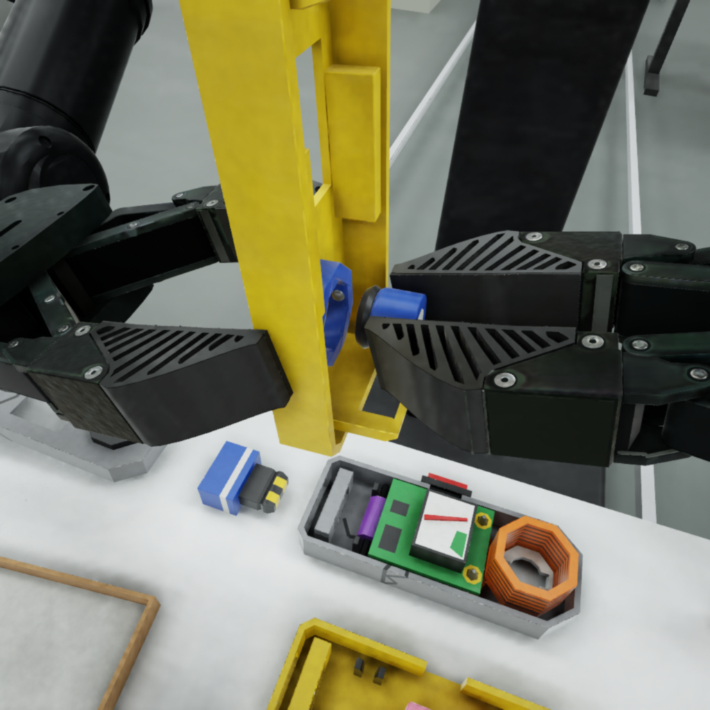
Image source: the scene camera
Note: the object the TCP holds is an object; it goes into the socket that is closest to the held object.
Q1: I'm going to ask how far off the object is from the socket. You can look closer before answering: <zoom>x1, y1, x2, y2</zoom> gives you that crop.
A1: <zoom>270, 220, 410, 360</zoom>
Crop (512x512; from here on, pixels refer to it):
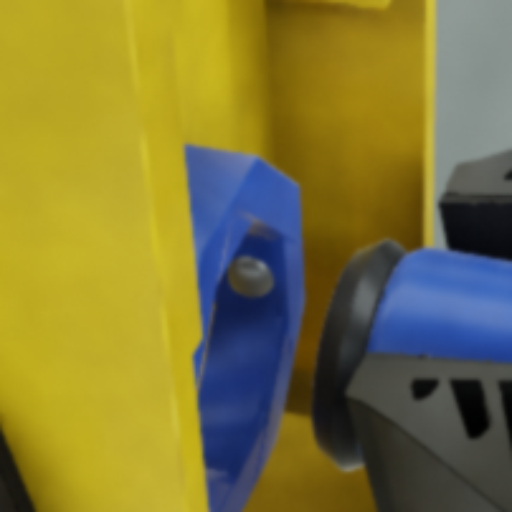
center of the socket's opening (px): (243, 355)
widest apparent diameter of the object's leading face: 223 px
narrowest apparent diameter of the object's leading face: 54 px
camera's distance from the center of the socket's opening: 18.9 cm
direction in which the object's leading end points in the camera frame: [-0.95, -0.21, 0.24]
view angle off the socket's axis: 73°
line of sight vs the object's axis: 76°
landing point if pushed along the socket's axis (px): (239, 332)

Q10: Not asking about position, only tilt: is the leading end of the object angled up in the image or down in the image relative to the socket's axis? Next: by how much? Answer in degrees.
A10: 1° up

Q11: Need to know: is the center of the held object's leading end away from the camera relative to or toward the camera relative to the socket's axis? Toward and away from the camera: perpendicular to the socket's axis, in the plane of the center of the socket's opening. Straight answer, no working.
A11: toward

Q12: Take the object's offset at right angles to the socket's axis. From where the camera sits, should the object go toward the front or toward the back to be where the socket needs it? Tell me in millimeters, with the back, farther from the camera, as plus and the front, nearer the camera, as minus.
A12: +2.7 mm
